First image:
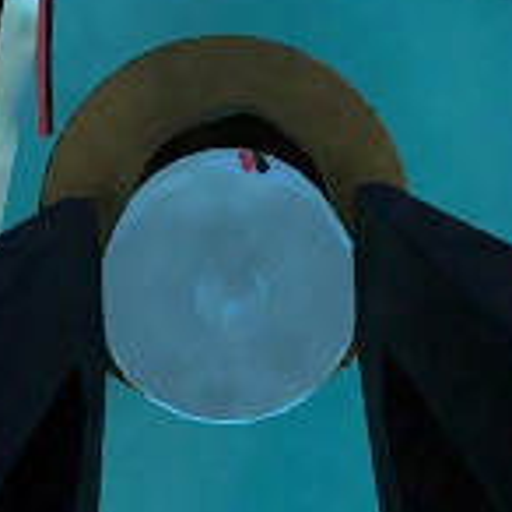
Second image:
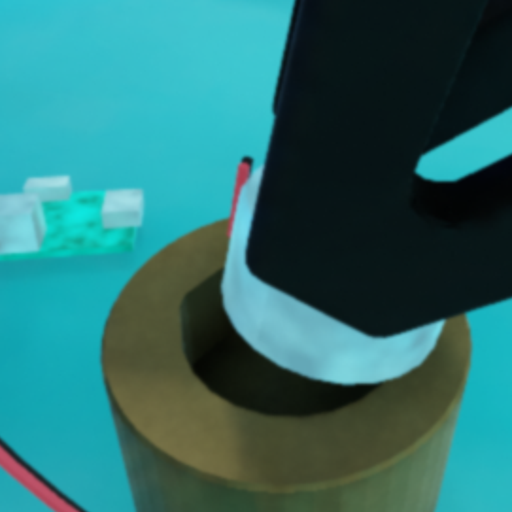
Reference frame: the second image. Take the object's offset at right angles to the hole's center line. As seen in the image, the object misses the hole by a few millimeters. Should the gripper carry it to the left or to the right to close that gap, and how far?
To the left, 4.4 mm
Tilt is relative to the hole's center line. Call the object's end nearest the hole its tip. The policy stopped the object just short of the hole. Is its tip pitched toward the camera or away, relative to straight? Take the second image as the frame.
Its tip is pitched toward the camera.
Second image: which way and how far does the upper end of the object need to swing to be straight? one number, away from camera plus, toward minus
-4.2°
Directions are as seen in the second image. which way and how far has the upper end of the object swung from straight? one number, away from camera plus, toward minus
+4.2°
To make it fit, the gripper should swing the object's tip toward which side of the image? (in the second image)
Right
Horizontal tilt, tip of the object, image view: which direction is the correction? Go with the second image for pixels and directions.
Right
